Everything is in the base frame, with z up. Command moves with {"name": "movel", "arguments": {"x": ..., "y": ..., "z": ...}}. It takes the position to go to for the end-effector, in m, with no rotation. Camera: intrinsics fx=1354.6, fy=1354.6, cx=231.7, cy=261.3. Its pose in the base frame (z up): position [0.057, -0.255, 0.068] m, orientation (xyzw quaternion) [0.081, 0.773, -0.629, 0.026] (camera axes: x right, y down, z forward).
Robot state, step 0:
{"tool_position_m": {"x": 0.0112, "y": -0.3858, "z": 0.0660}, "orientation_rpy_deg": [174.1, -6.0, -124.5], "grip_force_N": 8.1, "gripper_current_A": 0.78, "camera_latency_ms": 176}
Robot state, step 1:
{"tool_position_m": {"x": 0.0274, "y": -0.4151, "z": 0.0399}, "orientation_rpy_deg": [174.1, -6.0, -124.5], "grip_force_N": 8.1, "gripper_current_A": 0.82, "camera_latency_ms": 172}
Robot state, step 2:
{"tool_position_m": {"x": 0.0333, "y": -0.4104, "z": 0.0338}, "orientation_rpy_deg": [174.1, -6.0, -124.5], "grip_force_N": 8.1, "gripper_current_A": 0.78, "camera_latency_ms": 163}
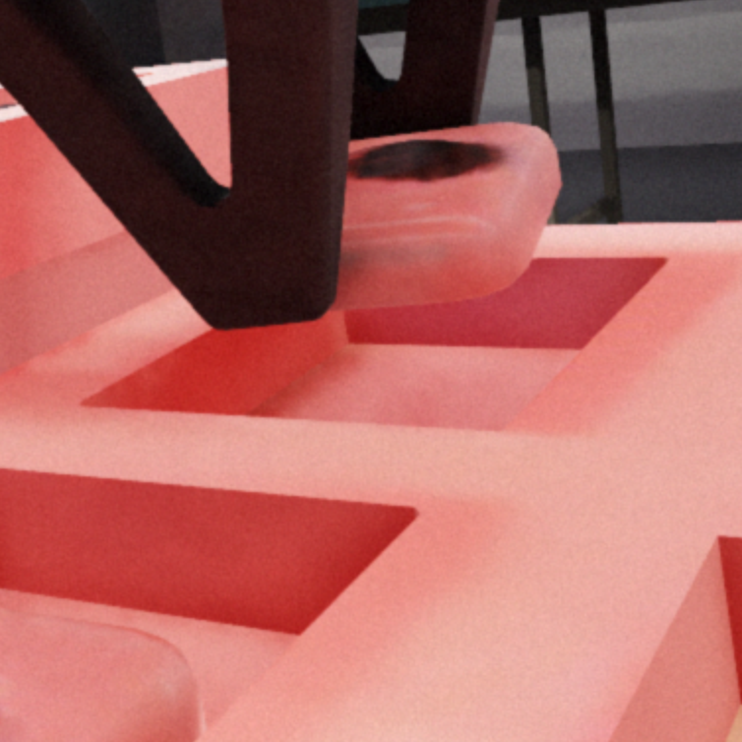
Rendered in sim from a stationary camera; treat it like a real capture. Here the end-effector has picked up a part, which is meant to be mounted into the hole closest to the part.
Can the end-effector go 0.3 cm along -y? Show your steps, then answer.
Now at {"x": 0.0333, "y": -0.4104, "z": 0.0338}
Move by {"x": 0.0000, "y": -0.0030, "z": 0.0000}
x: 0.0333 + 0.0000 = 0.0333
y: -0.4104 - 0.0030 = -0.4134
z: 0.0338 + 0.0000 = 0.0338
Answer: {"name": "movel", "arguments": {"x": 0.0333, "y": -0.4134, "z": 0.0338}}

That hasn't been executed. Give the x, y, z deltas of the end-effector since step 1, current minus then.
{"x": 0.0059, "y": 0.0047, "z": -0.0061}
